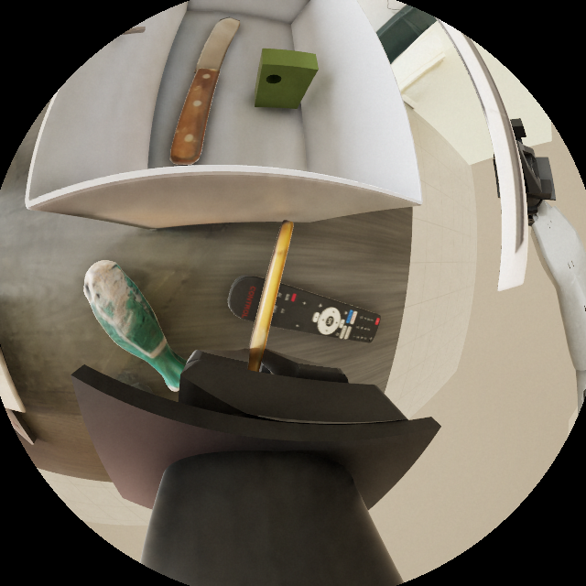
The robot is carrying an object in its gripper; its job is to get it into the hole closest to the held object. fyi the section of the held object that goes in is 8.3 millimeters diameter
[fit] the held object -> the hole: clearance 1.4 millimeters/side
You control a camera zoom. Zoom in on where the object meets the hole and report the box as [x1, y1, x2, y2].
[130, 20, 420, 310]
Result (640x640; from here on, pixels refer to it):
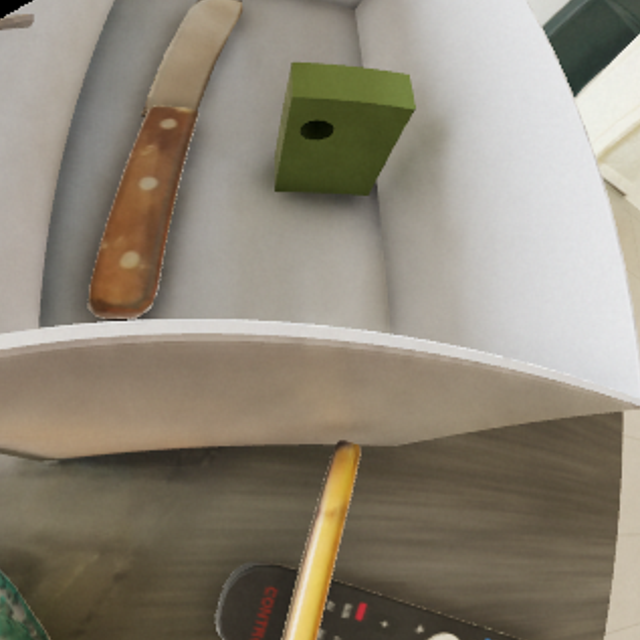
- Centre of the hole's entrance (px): (316, 130)
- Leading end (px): (349, 444)
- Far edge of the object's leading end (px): (348, 446)
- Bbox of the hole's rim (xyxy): [299, 120, 333, 139]
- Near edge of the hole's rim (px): (316, 120)
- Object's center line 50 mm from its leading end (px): (304, 617)
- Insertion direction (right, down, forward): [-0.06, -0.97, -0.25]
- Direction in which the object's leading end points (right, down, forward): [0.25, -0.96, -0.11]
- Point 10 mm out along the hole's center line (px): (317, 150)
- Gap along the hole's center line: 0.1127 m
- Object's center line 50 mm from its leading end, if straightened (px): (360, 617)
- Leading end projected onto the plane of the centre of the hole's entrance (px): (328, 130)
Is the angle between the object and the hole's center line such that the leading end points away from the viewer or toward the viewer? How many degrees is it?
Away, 7°
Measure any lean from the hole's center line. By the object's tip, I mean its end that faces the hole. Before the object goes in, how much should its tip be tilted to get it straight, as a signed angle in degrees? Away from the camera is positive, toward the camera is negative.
-7°
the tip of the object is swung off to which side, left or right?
right
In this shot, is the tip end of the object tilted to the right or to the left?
It's tilted to the right.
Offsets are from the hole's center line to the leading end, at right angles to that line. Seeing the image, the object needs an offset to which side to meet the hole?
The left
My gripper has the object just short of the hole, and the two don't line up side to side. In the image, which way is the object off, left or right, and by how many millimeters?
Right, 3.7 mm
